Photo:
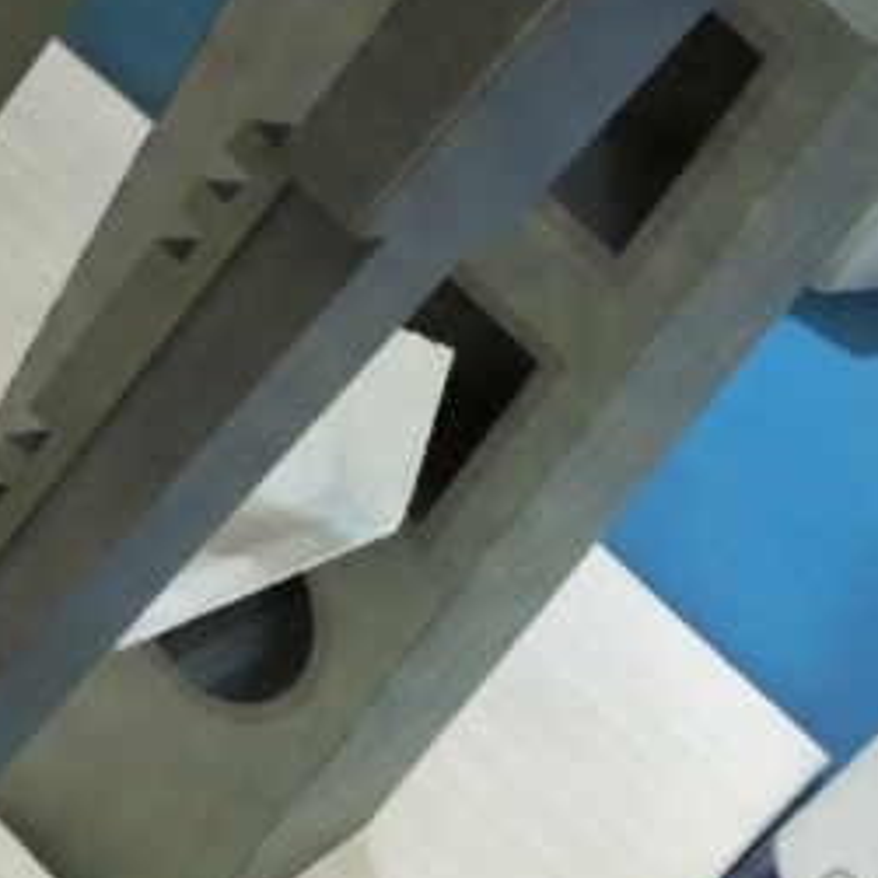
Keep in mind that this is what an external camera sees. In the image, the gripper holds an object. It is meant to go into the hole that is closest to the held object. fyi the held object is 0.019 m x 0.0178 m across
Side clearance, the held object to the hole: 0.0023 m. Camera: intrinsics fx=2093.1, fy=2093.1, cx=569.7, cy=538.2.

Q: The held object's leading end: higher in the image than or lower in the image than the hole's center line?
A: lower

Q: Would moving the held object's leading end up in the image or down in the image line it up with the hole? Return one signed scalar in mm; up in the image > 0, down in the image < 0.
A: 2

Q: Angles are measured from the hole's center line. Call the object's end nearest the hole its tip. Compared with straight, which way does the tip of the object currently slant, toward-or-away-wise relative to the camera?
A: Away from the camera

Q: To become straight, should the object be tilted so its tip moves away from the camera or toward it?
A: It should be tilted so its tip moves toward the camera.

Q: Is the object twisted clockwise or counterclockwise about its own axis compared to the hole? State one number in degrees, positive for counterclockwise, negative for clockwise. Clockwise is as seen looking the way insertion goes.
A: 21

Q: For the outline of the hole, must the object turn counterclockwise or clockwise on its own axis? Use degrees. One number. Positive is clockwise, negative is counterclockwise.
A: 21

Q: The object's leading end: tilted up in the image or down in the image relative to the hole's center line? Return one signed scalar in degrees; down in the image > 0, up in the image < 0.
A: 3

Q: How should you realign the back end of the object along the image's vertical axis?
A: Tilt it down
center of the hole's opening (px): (390, 362)
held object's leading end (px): (340, 401)
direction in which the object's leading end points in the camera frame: [0.39, -0.21, 0.90]
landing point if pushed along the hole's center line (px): (379, 385)
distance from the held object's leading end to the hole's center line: 3 mm
